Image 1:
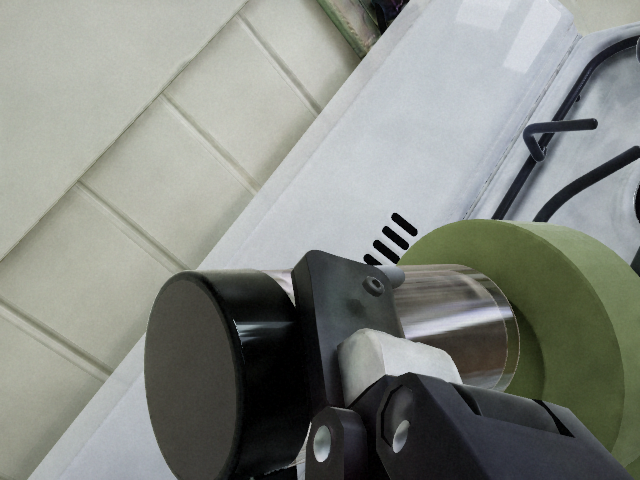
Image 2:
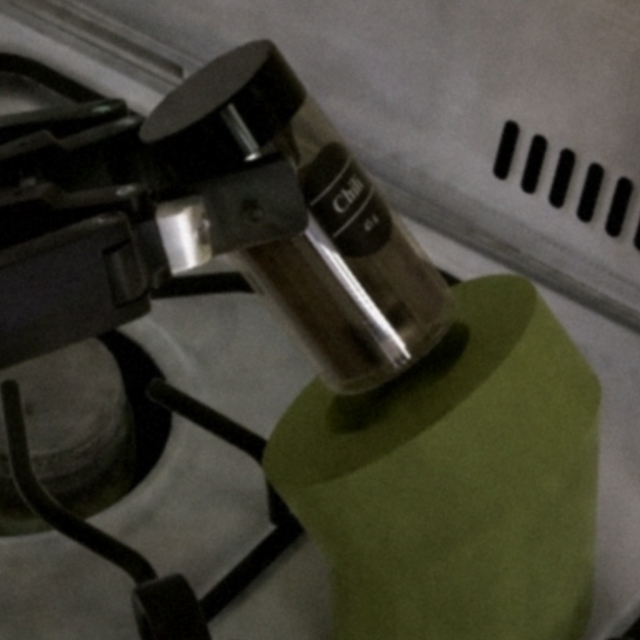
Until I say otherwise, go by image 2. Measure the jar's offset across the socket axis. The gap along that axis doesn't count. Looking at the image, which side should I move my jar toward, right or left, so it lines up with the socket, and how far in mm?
Left, 4.6 mm
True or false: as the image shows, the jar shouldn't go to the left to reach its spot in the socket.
False
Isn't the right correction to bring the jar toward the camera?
No
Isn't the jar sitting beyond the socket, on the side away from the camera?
No
